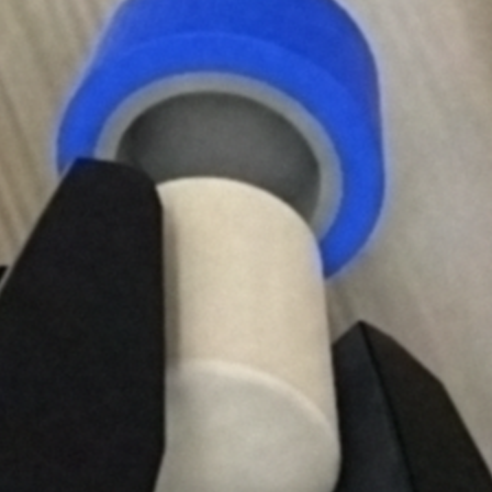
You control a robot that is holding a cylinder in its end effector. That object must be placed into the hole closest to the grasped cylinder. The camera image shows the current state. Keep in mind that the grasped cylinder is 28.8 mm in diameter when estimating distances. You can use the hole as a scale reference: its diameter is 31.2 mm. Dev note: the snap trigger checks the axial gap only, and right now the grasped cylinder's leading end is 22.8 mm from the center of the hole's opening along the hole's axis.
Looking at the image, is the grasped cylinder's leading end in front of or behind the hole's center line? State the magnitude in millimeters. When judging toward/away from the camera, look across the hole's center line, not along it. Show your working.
Leading end at [207, 263], hole at [215, 180]
Gap along the axis ≈ 22.8 mm
Pushed straight in, it lands at [226, 161]
Its miss has a component of 20.7 px toward the viewer
Scale that way ≈ 5.45 px/mm
Offset = 20.7 / 5.45 = 3.8 mm
So: 3.8 mm in front
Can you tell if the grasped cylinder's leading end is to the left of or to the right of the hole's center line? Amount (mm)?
1.0 mm right
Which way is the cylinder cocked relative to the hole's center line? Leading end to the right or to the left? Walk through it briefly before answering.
Leading end at [207, 263]
20 mm back along its center line: [201, 390]
If it were straight, that would be at [185, 385]
The difference has a component of 17.0 px to the right
At about 9.13 px/mm, that's 17.0 / 9.13 = 1.9 mm
Its back end leans asin(1.9 / 20) = 5° that way, so its leading end points to the left
So: Left
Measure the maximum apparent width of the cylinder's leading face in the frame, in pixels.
225
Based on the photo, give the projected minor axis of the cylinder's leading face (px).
169
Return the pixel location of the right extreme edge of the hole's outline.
[318, 201]
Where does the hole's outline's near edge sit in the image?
[231, 93]
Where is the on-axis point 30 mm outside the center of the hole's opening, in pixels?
[187, 324]
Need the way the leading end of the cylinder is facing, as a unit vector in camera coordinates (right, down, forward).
[0.08, -0.48, 0.87]
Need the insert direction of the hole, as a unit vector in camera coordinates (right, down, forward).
[0.17, -0.45, 0.87]
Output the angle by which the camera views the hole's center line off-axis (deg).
37
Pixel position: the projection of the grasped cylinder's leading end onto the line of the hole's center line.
[195, 284]
